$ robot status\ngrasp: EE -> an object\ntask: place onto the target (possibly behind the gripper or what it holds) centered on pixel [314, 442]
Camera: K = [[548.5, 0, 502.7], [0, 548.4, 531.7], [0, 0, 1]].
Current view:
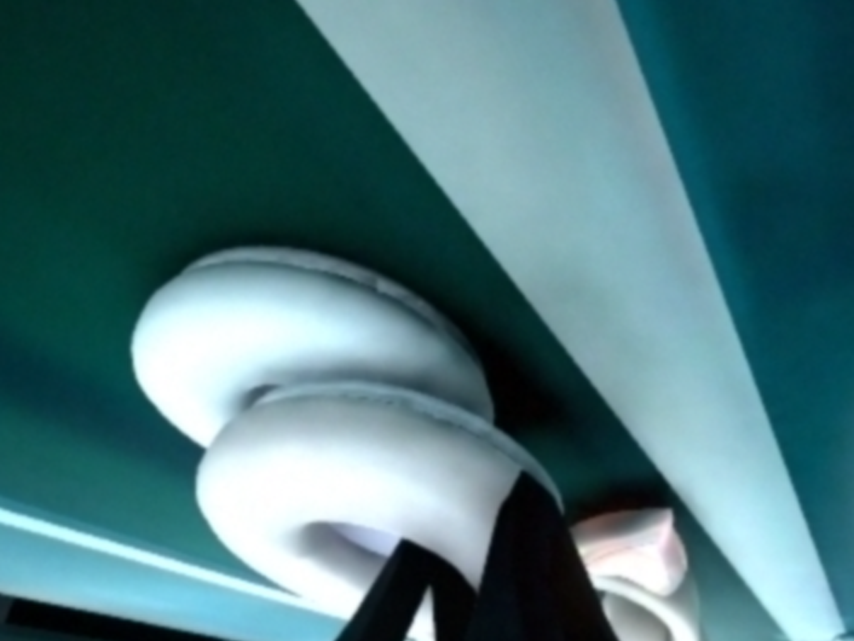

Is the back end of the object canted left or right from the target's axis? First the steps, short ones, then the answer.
Leading end at (406, 493)
20 mm back along its center line: (384, 557)
If it were straight, that would be at (393, 562)
The difference has a component of 10.0 px left
At about 3.84 px/mm, that's 10.0 / 3.84 = 2.6 mm
Its back end leans asin(2.6 / 20) = 7° that way, so its leading end points right
So: left
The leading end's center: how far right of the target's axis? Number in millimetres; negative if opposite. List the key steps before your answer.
Leading end at (406, 493), target at (314, 442)
Gap along the axis ≈ 11.1 mm
Pushed straight on, it lands at (412, 458)
Its miss has a component of 99.6 px right
Scale that way ≈ 3.67 px/mm
Offset = 99.6 / 3.67 = 27.1 mm
So: 27.1
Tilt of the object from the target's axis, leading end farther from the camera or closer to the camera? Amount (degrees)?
7 degrees farther
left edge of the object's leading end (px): (244, 436)
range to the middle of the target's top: 16.5 cm
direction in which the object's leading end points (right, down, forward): [0.20, -0.86, 0.47]
